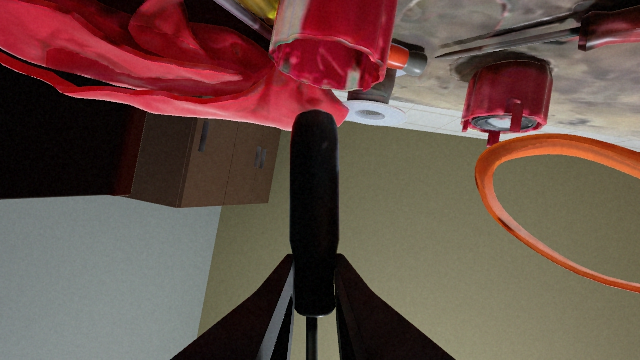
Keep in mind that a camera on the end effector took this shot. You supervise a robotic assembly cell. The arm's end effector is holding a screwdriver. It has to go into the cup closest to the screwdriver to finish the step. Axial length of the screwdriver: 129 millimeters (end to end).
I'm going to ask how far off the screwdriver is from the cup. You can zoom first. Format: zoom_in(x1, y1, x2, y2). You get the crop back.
zoom_in(200, 0, 480, 280)
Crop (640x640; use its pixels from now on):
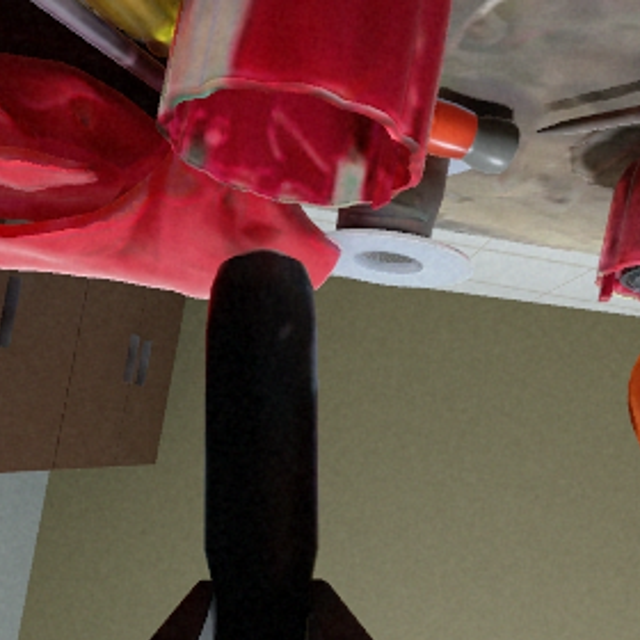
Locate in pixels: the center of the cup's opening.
(290, 156)
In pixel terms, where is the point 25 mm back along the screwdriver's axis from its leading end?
(262, 388)
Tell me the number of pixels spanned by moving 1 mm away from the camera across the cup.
2.3
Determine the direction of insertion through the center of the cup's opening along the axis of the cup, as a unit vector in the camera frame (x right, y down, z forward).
[0.17, -0.98, 0.03]
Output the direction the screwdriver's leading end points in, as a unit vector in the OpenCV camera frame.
[0.00, -0.99, 0.12]
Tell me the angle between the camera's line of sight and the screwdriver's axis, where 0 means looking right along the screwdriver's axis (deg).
69
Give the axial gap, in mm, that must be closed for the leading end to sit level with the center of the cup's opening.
20 mm
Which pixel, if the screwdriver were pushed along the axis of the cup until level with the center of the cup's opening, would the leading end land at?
(280, 153)
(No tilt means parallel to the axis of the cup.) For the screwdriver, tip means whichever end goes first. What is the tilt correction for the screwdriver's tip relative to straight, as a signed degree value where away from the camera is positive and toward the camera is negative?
-6°
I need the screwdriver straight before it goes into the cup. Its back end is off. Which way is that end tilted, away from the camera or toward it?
Toward the camera.
